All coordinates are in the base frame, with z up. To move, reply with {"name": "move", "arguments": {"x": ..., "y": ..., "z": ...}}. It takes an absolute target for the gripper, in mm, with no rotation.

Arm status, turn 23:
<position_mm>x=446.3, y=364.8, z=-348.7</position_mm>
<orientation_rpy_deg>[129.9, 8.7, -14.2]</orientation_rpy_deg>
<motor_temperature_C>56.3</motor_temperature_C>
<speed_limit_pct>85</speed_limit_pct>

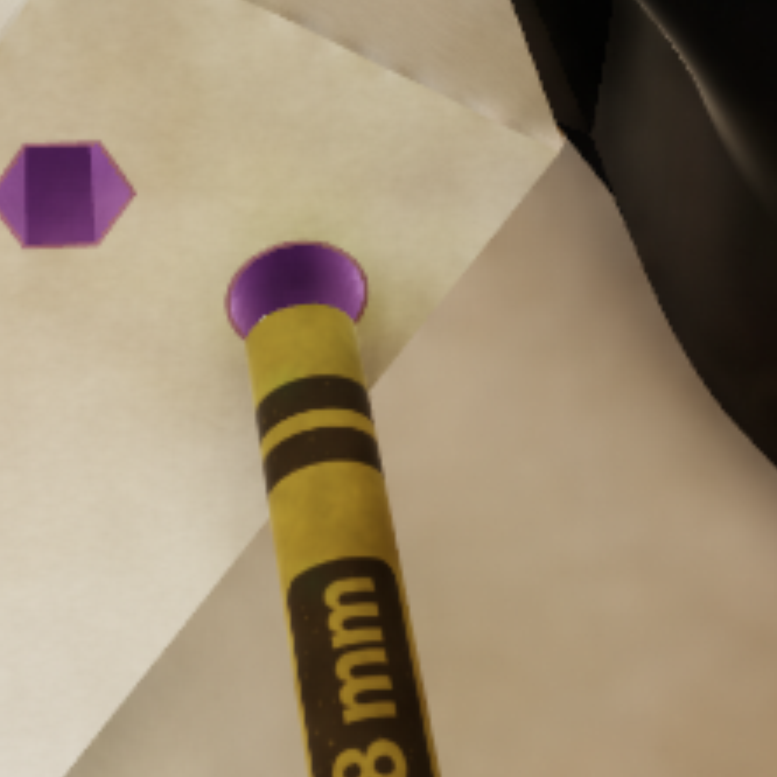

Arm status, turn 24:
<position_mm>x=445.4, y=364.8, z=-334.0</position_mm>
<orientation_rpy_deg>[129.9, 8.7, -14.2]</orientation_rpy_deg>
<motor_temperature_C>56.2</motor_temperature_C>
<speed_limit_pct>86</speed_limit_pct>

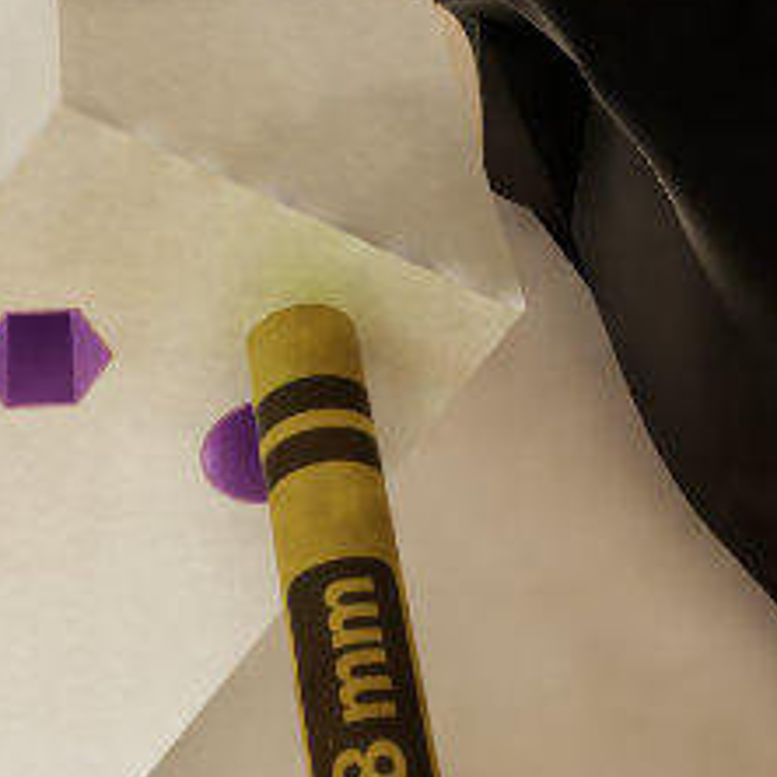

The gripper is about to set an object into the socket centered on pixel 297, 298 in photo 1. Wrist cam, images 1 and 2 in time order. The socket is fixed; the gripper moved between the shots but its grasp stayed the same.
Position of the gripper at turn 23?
x=446.3, y=364.8, z=-348.7
